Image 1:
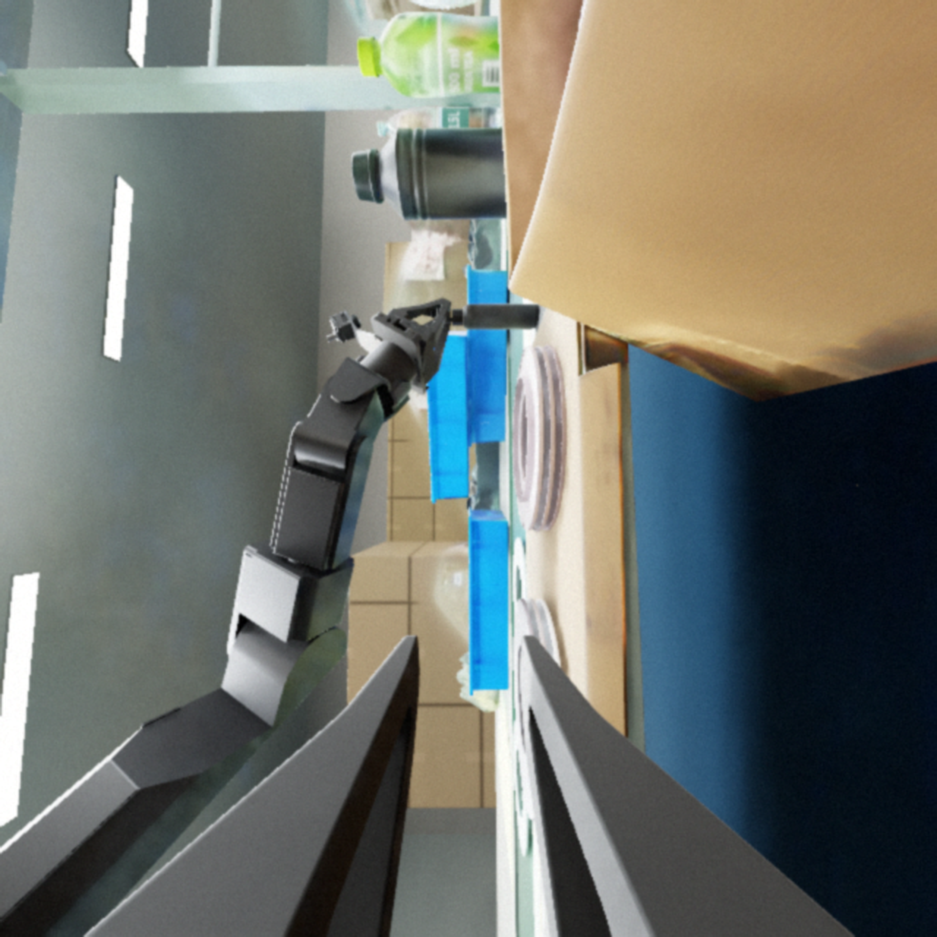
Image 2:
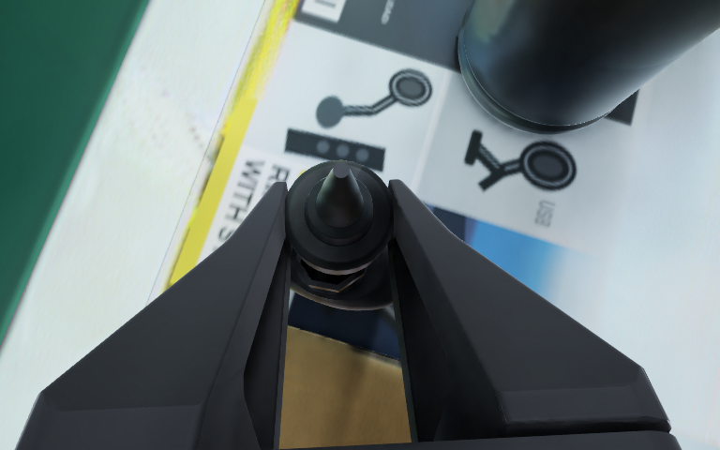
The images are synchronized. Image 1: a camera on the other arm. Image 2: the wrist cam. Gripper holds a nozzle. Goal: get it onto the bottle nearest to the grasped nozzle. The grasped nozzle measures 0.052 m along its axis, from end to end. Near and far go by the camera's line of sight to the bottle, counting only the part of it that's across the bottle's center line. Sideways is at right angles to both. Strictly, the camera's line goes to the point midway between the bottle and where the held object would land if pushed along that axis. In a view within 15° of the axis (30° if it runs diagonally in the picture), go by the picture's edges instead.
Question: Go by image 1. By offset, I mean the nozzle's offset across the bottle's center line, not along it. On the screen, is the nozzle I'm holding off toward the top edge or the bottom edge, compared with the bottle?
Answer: top
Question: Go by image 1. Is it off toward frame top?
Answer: Yes
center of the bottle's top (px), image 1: [452, 317]
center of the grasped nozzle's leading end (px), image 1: [450, 312]
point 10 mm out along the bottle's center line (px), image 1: [444, 317]
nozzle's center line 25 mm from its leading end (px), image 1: [431, 312]
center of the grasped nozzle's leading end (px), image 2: [338, 224]
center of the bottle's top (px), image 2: [330, 250]
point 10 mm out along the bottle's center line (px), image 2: [329, 245]
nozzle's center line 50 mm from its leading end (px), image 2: [341, 173]
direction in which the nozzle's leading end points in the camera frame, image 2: [-0.05, 0.16, 0.99]
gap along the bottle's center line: 2 mm
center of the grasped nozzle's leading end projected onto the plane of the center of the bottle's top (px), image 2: [339, 226]
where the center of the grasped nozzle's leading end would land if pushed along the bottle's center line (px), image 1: [452, 312]
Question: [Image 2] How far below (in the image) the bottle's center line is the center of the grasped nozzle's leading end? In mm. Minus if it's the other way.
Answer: -7
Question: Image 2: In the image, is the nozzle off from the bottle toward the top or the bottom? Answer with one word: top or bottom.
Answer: top
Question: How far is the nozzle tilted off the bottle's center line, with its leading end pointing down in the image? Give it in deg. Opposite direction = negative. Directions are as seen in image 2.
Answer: -1
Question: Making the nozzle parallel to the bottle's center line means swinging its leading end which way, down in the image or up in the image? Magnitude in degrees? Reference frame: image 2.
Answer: down, 1°
